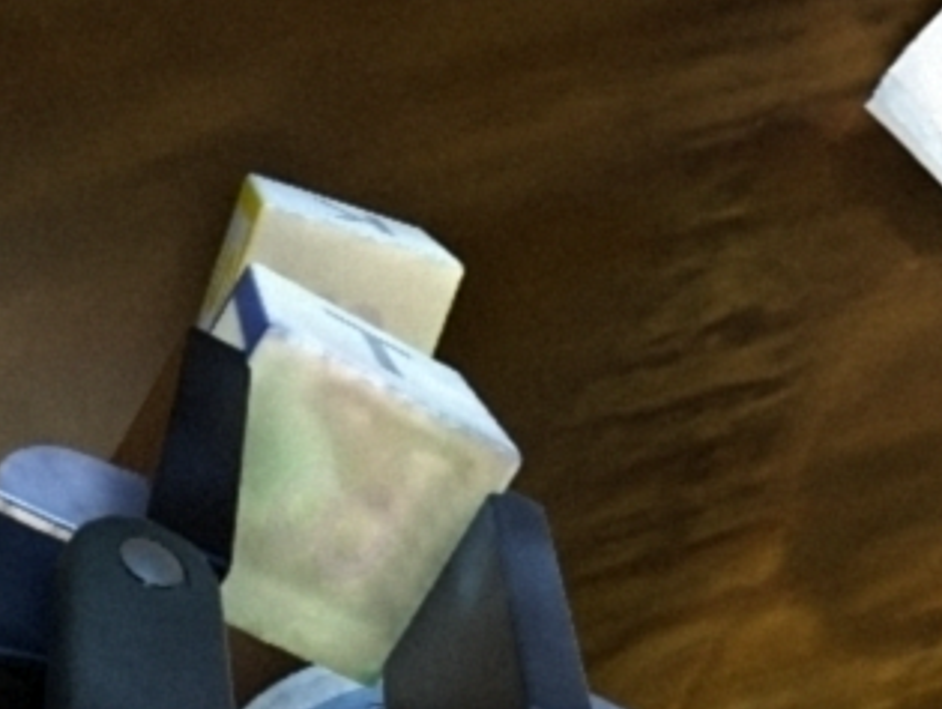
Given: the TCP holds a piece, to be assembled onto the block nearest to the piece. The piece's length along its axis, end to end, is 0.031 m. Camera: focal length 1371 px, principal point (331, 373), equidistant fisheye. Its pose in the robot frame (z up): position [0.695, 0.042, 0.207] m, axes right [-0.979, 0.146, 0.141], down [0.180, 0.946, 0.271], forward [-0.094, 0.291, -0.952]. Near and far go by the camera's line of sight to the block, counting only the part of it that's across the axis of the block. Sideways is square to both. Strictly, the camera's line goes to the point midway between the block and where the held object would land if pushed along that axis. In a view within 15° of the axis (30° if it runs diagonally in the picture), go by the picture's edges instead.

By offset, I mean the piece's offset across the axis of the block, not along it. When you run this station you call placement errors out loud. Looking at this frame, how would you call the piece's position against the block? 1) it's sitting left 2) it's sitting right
1
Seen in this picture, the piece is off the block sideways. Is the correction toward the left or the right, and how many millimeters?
Toward the right, 8.9 mm
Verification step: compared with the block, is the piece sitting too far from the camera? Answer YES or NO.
YES
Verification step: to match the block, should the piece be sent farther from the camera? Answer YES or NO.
NO
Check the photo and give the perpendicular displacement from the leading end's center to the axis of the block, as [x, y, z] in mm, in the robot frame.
[-8.2, -3.9, 0.0]
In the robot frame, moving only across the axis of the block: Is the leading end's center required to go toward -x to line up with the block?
Yes
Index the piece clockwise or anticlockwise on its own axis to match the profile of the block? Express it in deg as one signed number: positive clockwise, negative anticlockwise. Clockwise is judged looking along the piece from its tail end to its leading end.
-11
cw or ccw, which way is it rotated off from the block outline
cw
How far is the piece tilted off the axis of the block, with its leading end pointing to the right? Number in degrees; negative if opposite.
0
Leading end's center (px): (294, 422)
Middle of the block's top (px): (331, 334)
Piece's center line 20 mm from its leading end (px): (314, 478)
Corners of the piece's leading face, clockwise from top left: (247, 256), (462, 374), (338, 575), (126, 470)
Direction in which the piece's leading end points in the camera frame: [-0.13, -0.27, 0.95]
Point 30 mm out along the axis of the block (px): (367, 398)
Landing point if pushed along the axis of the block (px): (276, 372)
